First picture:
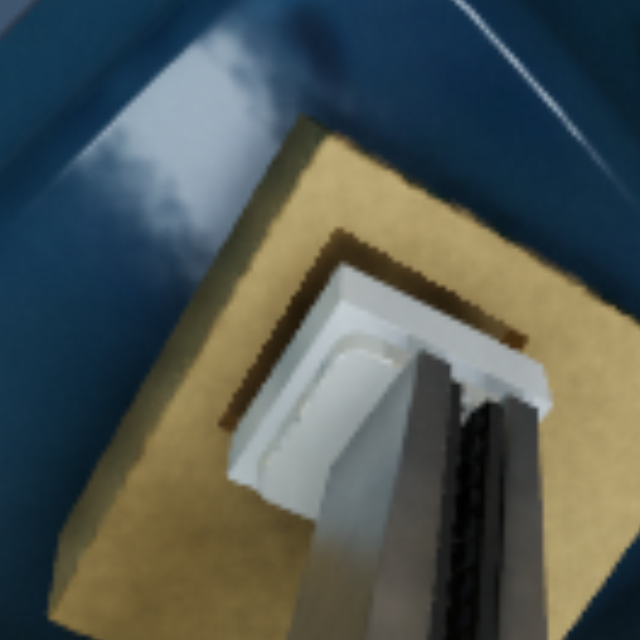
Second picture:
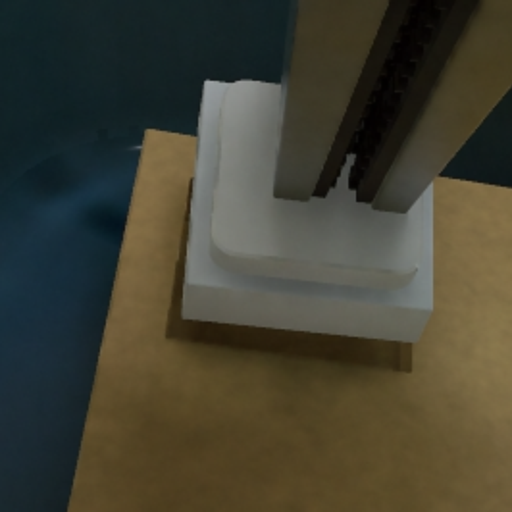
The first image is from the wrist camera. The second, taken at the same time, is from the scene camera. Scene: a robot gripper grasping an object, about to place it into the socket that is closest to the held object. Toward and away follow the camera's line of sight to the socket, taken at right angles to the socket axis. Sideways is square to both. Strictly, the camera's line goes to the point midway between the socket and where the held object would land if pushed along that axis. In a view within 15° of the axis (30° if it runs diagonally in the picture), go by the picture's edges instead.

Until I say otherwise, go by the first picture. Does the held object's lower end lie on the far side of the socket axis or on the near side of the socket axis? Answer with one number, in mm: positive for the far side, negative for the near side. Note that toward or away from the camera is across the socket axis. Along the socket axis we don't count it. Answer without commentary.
0

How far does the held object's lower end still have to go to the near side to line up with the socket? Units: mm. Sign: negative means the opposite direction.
0

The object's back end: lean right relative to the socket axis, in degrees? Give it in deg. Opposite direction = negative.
-14

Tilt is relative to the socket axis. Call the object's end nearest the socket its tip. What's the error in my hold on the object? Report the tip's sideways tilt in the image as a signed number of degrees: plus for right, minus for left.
14°

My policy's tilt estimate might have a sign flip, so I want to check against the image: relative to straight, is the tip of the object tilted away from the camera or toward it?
The tip is tilted toward the camera.

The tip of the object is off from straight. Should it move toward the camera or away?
away

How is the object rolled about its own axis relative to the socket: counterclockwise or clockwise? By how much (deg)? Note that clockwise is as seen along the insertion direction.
Counterclockwise, 3 deg

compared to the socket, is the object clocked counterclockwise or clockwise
counterclockwise
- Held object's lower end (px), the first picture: [385, 400]
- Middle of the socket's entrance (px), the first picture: [374, 381]
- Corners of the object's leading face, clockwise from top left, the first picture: [340, 262], [543, 364], [422, 519], [231, 435]
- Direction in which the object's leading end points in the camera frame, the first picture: [0.01, -0.57, 0.82]
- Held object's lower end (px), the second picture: [305, 229]
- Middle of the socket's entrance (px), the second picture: [296, 270]
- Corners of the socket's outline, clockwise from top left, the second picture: [190, 177], [411, 212], [412, 373], [163, 337]
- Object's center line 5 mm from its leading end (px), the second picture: [311, 210]
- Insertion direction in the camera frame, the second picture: [-0.21, 0.69, 0.70]
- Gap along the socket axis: 8 mm
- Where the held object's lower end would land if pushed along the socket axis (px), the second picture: [296, 271]
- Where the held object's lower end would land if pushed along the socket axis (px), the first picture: [375, 382]
